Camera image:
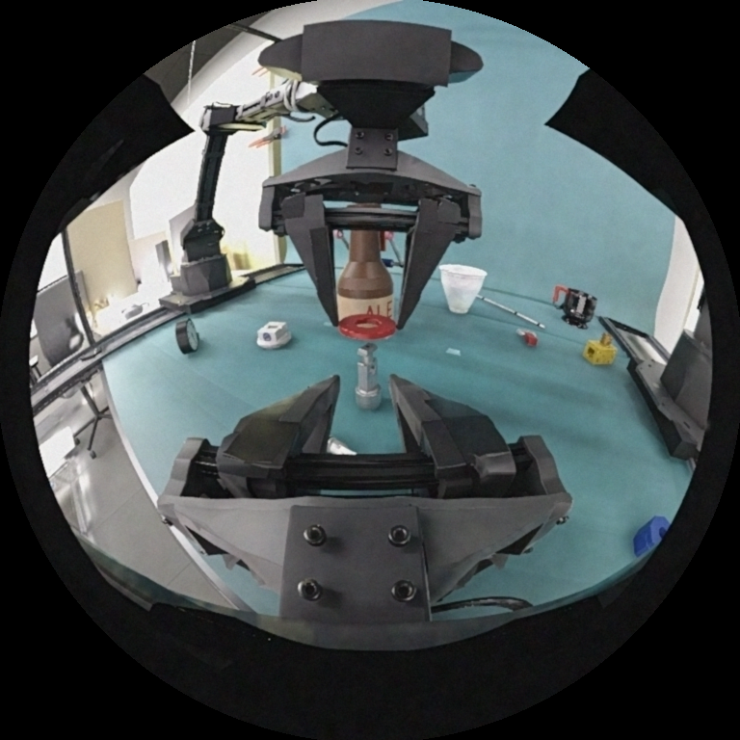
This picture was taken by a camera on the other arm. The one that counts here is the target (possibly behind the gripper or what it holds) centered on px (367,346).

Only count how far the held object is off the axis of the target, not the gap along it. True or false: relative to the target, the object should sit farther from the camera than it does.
False
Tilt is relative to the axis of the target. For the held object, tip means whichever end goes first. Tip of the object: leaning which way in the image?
Left
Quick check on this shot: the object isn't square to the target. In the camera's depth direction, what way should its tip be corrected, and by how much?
Away from the camera, 2°
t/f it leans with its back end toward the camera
false
